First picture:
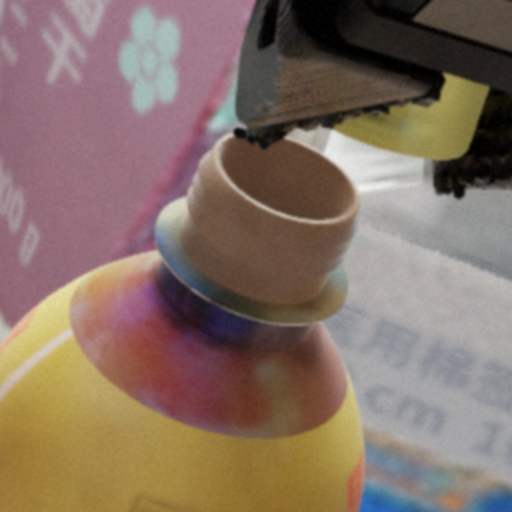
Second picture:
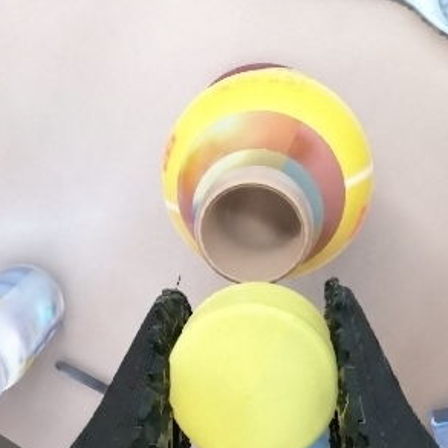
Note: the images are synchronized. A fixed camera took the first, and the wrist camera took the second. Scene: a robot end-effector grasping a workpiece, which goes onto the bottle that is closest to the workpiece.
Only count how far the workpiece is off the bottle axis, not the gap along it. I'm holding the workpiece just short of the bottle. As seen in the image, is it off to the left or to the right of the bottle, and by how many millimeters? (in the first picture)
To the right, 8 mm
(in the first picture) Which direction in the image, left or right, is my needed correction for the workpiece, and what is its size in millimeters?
Left, 8 mm
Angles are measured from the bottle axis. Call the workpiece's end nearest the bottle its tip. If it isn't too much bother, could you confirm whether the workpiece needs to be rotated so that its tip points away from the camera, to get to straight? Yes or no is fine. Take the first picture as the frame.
Yes
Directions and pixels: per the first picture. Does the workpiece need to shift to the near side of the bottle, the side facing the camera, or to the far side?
far
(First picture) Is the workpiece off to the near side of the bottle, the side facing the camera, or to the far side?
near
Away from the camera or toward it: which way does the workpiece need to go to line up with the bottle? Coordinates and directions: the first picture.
away
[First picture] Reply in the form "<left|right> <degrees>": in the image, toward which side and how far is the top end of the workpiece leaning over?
left 3
